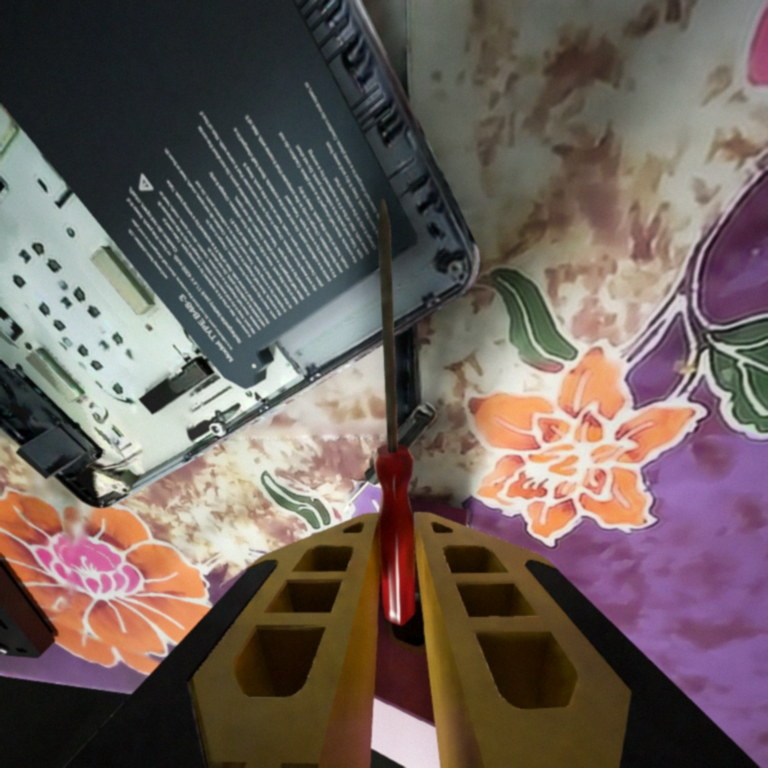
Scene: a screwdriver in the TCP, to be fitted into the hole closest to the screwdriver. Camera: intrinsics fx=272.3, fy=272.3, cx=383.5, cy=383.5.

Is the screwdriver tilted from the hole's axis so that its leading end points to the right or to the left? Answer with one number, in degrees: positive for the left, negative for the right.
+1
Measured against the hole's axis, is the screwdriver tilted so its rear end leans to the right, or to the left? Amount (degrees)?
1° right
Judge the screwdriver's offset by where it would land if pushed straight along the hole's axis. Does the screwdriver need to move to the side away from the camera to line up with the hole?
Yes
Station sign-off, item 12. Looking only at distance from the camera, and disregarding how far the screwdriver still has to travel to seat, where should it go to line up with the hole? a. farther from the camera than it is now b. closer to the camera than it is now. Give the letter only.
a
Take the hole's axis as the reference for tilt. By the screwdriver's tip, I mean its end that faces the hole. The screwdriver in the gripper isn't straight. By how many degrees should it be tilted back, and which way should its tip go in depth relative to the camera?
6°, tip away from the camera
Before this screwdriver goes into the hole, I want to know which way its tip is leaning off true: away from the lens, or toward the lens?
Toward the lens
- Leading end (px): [399, 613]
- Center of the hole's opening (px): [412, 616]
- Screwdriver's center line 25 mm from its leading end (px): [396, 549]
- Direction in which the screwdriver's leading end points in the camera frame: [0.04, 0.97, 0.24]
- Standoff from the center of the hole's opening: 7.0 mm
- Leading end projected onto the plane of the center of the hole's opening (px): [400, 627]
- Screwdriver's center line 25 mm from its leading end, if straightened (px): [394, 557]
